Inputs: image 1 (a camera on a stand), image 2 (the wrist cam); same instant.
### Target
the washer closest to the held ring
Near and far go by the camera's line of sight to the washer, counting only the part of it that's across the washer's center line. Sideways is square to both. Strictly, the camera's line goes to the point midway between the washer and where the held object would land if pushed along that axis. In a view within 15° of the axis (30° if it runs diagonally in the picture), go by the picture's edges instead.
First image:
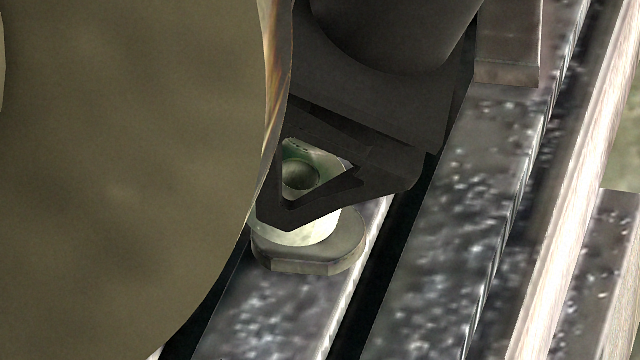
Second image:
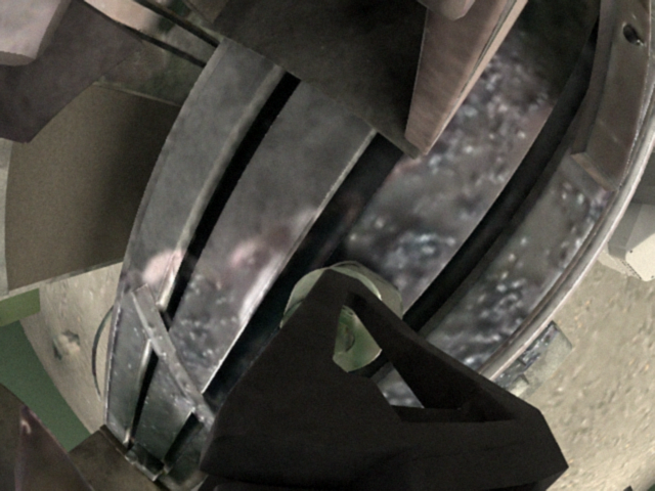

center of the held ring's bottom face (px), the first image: (288, 208)
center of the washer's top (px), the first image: (308, 229)
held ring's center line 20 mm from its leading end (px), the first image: (297, 175)
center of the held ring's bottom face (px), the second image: (335, 307)
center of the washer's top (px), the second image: (352, 311)
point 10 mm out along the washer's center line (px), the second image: (348, 320)
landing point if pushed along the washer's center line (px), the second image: (339, 300)
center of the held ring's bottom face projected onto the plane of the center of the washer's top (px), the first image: (289, 225)
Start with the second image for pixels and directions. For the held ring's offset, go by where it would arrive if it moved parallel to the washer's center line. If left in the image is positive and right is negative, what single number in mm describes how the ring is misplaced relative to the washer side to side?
+7.8 mm
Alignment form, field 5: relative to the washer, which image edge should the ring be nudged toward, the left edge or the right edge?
Right edge
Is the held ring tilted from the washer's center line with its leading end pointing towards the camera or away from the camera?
towards
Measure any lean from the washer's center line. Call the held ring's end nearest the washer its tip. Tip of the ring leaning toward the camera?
Yes
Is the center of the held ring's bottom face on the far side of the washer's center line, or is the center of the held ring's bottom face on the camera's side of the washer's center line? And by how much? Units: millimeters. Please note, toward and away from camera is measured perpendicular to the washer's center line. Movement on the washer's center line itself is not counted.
camera's side, 2.0 mm
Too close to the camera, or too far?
Too close.
